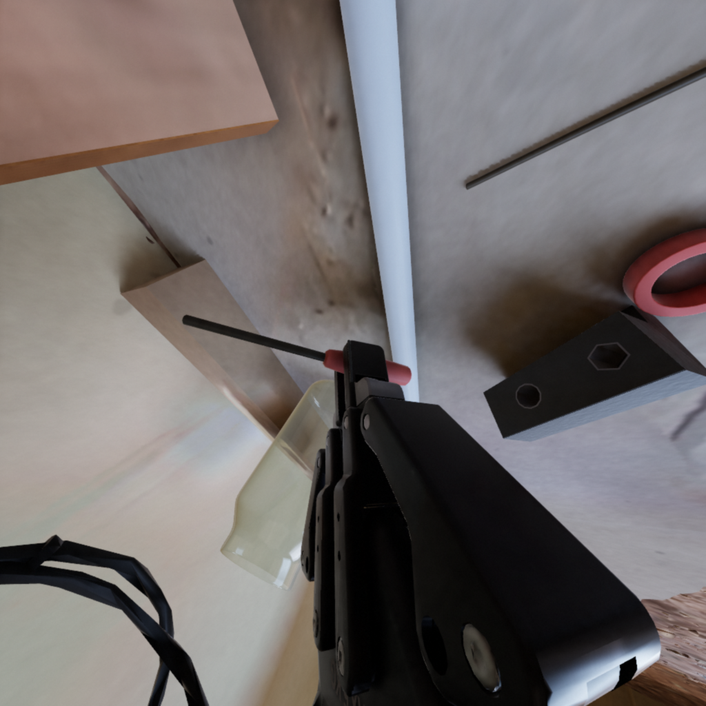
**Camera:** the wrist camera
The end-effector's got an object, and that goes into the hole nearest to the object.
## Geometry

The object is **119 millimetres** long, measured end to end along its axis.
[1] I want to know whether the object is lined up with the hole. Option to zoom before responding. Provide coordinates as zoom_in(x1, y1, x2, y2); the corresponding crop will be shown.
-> zoom_in(360, 270, 620, 530)
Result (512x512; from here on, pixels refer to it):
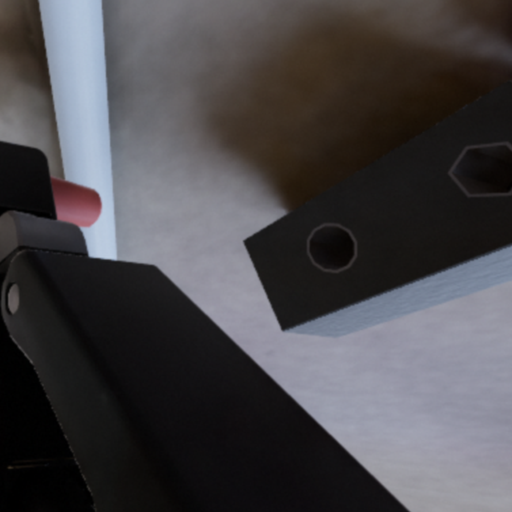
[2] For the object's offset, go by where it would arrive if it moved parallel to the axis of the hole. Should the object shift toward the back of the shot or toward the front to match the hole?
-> Toward the back
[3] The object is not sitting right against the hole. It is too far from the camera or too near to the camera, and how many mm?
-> Too near to the camera, by 11.1 mm.
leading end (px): (94, 210)
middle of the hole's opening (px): (330, 247)
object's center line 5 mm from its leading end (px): (80, 206)
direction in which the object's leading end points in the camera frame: [0.93, 0.25, 0.26]
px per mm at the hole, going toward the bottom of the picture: 2.5
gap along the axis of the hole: 0.1151 m
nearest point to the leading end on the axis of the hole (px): (78, 199)
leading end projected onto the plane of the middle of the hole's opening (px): (360, 259)
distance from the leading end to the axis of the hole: 0.0114 m
